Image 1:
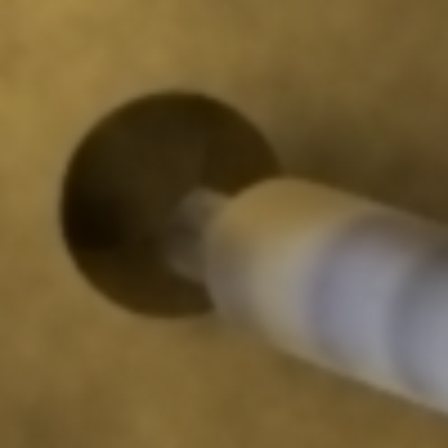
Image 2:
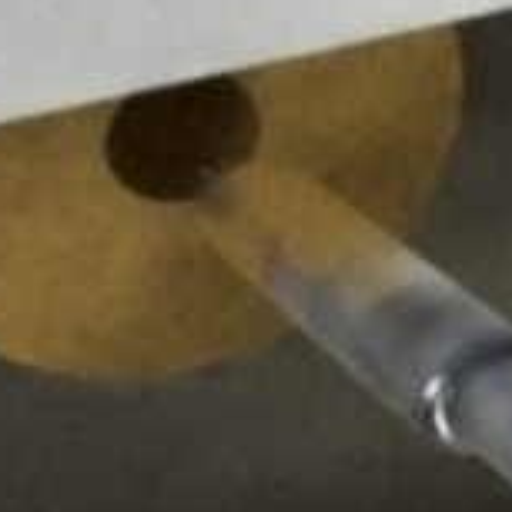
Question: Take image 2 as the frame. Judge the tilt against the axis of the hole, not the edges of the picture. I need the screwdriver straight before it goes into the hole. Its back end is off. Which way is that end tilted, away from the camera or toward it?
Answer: Toward the camera.

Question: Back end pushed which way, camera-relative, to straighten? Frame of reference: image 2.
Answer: Away from the camera.

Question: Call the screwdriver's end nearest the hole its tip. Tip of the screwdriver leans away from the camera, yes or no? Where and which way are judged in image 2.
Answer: Yes
